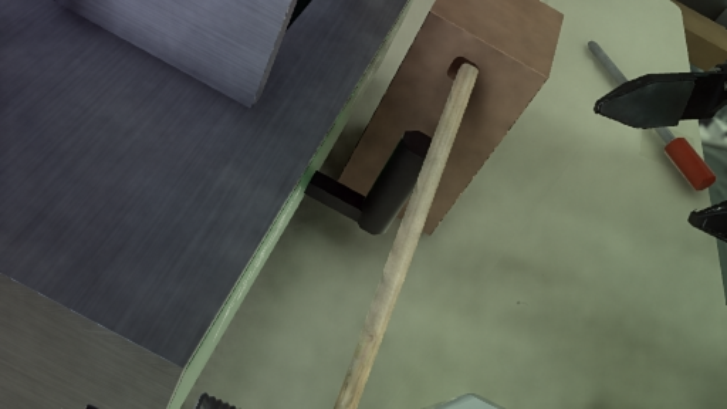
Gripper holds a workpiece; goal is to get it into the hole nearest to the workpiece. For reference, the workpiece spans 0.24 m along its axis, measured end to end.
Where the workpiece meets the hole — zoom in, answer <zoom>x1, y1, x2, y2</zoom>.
<zoom>380, 0, 530, 150</zoom>
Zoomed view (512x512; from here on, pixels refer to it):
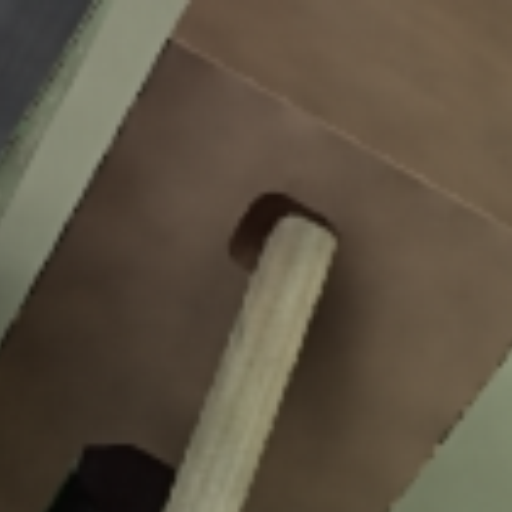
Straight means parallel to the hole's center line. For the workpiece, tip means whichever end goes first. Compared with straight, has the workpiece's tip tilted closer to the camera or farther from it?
Closer to the camera.
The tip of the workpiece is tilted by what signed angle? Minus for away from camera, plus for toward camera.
+12.5°
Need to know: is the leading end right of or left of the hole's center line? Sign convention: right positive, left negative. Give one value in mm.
2.1
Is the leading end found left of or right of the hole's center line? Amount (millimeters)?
Right, 2.1 mm
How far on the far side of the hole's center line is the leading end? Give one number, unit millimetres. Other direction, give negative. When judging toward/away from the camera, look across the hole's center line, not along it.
-3.7
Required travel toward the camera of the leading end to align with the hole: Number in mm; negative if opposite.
-3.7
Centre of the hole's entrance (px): [283, 243]
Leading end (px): [302, 240]
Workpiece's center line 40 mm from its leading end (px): [218, 466]
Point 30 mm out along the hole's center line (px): [230, 364]
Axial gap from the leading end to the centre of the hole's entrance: 3.9 mm
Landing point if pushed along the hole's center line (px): [308, 226]
